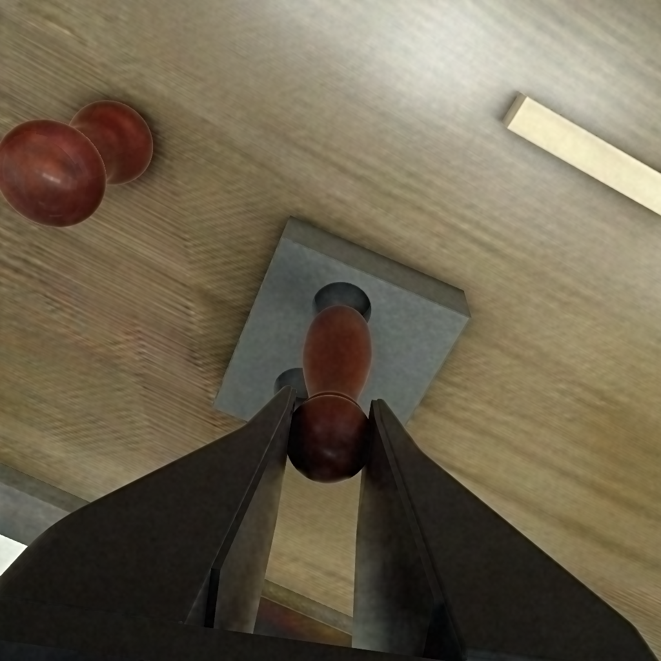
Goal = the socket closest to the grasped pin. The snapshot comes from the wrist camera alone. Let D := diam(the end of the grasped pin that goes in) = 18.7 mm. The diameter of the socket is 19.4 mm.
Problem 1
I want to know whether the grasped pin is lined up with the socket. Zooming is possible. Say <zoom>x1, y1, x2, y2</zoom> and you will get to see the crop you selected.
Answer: <zoom>170, 210, 510, 550</zoom>
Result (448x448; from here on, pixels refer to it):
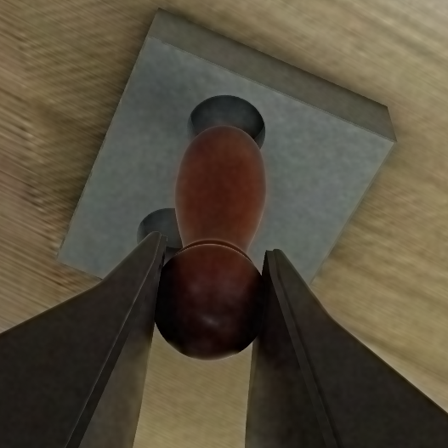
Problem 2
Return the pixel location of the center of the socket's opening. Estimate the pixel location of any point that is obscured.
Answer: [225, 131]
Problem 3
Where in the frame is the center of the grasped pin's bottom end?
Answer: [223, 158]
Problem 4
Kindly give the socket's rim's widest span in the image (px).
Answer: 79 px
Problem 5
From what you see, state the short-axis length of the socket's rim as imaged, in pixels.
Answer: 71 px
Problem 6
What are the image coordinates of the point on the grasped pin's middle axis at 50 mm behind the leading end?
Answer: [213, 259]
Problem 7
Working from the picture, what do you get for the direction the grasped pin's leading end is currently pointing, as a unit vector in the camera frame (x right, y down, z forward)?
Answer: [0.05, -0.34, 0.94]
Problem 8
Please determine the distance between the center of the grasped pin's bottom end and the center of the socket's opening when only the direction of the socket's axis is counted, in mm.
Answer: 17 mm
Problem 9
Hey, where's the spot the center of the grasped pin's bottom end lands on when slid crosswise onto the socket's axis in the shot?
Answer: [221, 164]
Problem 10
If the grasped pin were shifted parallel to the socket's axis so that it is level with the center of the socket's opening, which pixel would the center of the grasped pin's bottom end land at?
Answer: [228, 125]
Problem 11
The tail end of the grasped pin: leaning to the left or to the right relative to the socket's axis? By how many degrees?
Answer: 0°
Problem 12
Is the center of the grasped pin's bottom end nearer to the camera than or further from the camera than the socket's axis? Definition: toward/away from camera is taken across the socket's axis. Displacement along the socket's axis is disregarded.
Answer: Nearer
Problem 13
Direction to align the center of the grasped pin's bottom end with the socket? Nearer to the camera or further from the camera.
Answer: Further
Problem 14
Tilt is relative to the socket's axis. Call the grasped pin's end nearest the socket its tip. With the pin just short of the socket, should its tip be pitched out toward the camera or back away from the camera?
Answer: Out toward the camera
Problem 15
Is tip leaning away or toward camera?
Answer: away
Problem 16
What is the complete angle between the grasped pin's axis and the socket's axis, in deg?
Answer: 7°
